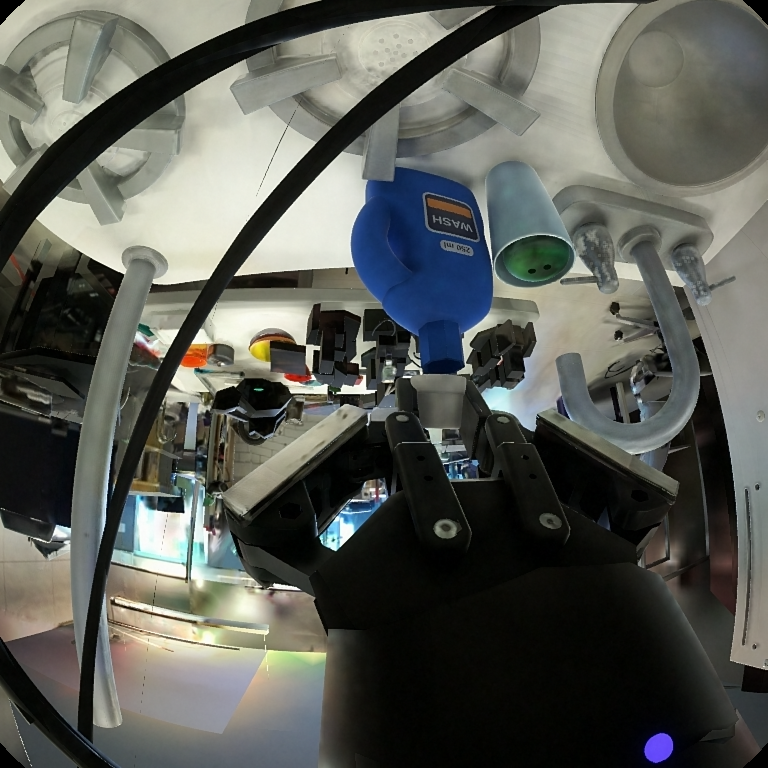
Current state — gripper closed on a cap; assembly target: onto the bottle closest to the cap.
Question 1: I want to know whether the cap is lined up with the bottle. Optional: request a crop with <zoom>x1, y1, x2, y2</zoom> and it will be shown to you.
<zoom>390, 320, 520, 450</zoom>
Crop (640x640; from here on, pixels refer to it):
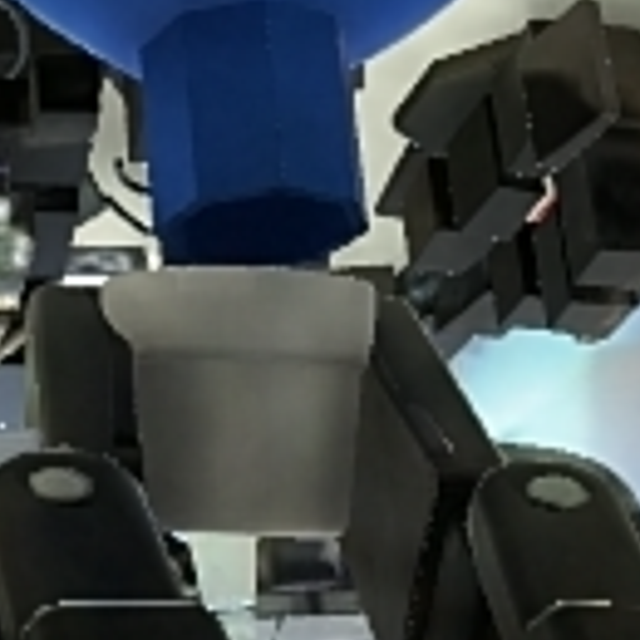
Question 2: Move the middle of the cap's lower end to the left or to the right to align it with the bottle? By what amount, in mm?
2.6 mm right
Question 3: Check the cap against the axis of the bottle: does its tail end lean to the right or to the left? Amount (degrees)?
6° left
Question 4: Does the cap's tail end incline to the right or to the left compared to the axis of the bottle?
left
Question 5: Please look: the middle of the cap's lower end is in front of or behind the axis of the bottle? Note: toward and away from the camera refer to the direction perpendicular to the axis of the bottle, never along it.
behind
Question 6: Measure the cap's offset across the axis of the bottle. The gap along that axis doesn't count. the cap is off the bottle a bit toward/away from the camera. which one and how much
away, 4.1 mm
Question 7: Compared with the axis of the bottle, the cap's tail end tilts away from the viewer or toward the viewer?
away
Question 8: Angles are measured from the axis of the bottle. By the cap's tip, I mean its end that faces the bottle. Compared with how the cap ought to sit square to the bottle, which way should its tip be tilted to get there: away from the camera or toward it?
Away from the camera
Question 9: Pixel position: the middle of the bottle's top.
(262,231)
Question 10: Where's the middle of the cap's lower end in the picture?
(238,284)
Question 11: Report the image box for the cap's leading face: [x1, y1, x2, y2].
[101, 265, 375, 301]
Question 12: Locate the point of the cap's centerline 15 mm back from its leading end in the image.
(233,447)
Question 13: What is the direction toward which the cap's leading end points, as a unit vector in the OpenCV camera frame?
[0.04, -0.99, 0.11]
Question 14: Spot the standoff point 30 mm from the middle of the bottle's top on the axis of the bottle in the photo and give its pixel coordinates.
(287,555)
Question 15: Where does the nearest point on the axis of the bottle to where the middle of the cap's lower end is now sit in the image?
(265,266)
